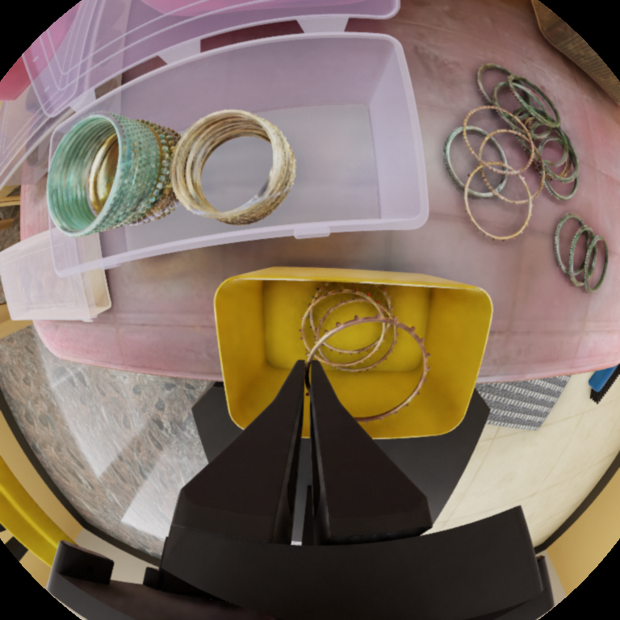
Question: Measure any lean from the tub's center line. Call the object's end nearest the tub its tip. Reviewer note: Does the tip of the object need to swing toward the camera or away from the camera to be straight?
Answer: The tip needs to swing 5° away from the camera.
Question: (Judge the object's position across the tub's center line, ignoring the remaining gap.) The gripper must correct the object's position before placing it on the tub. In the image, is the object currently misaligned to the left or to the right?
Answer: To the right
